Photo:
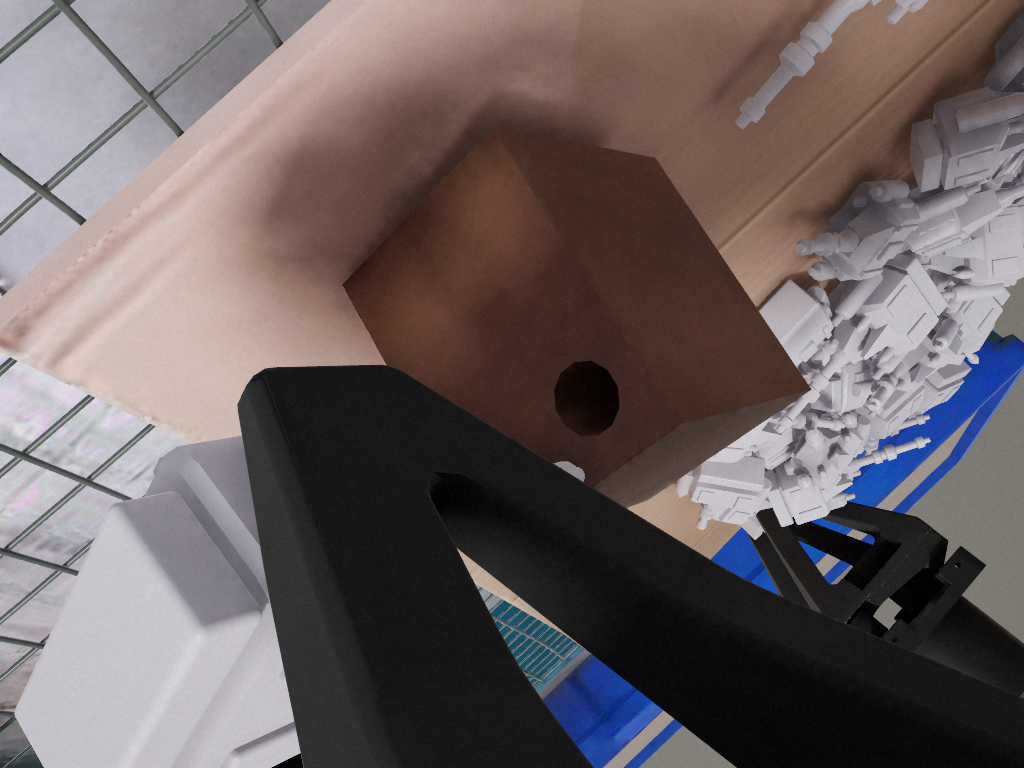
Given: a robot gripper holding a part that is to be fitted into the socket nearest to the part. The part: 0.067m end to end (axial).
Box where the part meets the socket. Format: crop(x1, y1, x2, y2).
crop(440, 290, 760, 610)
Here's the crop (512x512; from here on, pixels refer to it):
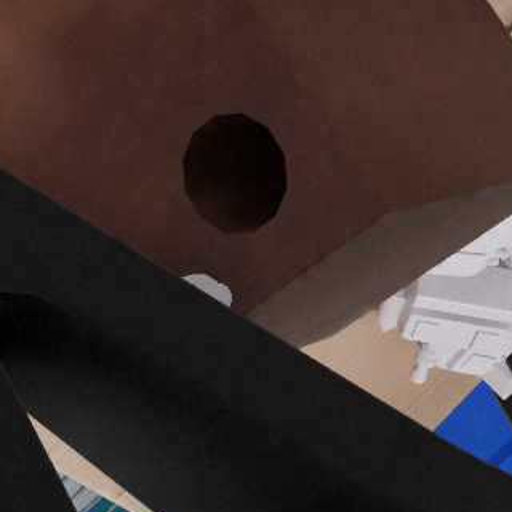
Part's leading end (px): (220, 296)
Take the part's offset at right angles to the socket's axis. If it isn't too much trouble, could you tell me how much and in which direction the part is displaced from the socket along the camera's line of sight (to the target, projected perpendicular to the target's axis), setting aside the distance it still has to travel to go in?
3 mm toward the camera
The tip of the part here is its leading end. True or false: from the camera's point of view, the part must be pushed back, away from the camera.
True
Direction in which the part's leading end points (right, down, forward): [0.59, -0.09, 0.80]
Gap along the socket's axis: 11 mm
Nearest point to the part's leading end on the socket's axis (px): (162, 187)
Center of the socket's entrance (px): (233, 173)
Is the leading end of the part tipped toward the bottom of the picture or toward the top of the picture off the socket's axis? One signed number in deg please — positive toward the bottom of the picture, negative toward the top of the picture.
0
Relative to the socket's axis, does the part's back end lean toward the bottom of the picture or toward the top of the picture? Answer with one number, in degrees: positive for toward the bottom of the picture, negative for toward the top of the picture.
0
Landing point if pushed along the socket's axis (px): (288, 276)
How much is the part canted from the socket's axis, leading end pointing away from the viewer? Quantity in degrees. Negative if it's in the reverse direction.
-1
